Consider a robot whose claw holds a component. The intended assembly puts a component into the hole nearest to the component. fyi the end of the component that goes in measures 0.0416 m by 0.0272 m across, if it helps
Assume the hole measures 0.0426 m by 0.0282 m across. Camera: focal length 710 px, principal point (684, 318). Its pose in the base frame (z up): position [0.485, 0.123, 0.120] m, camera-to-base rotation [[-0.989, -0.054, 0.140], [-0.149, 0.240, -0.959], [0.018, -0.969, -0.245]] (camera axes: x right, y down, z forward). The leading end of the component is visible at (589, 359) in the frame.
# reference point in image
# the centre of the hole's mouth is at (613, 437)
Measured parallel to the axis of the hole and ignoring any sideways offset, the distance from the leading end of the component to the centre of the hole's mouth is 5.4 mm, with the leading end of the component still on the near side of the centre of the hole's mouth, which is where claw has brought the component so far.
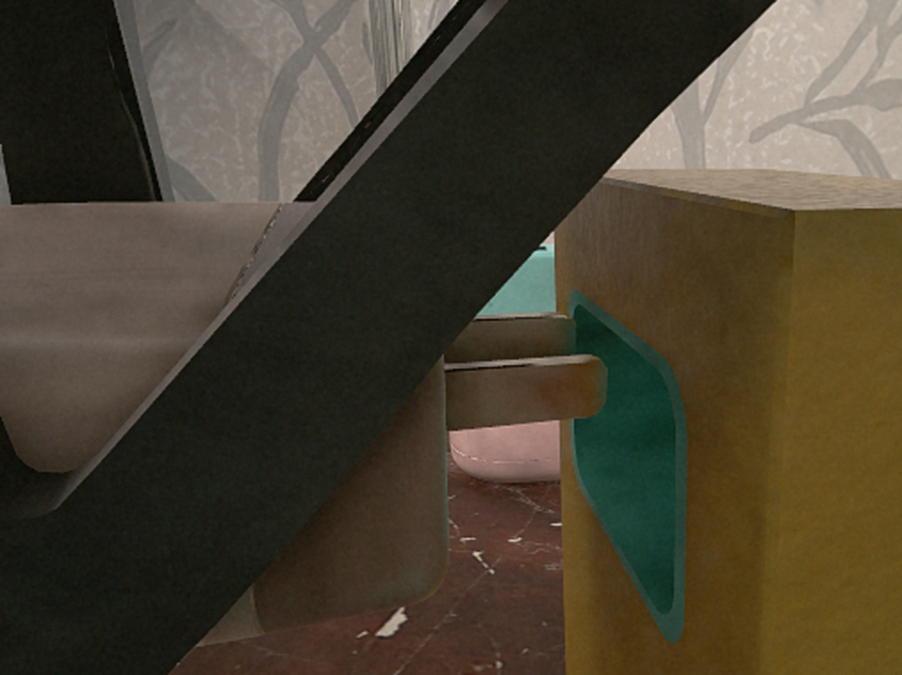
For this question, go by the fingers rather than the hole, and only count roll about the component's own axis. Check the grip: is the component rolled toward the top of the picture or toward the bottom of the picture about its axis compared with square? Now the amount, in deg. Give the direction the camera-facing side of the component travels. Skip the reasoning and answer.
2 degrees down
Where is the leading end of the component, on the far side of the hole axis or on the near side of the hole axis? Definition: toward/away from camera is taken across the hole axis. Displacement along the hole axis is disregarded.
Near side
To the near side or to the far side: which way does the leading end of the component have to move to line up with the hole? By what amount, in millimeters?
14 mm to the far side
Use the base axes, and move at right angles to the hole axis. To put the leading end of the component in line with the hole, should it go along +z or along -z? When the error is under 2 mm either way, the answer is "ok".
-z
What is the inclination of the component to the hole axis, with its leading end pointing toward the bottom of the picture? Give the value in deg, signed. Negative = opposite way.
2
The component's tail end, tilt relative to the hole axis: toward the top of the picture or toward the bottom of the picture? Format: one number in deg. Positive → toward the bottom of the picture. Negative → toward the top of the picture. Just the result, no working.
-2
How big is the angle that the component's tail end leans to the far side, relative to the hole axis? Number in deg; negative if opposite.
-1
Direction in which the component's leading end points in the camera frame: [0.92, -0.05, 0.38]
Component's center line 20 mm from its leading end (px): (388, 374)
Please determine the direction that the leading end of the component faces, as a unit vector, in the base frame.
[-0.86, -0.52, -0.03]
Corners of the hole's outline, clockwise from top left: (571, 296), (677, 384), (673, 639), (575, 469)
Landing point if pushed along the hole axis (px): (637, 355)
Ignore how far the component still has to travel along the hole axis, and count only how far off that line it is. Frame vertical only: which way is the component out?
Toward the top
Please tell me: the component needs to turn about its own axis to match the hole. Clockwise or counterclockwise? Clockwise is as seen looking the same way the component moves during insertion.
Counterclockwise
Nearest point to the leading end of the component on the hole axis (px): (571, 444)
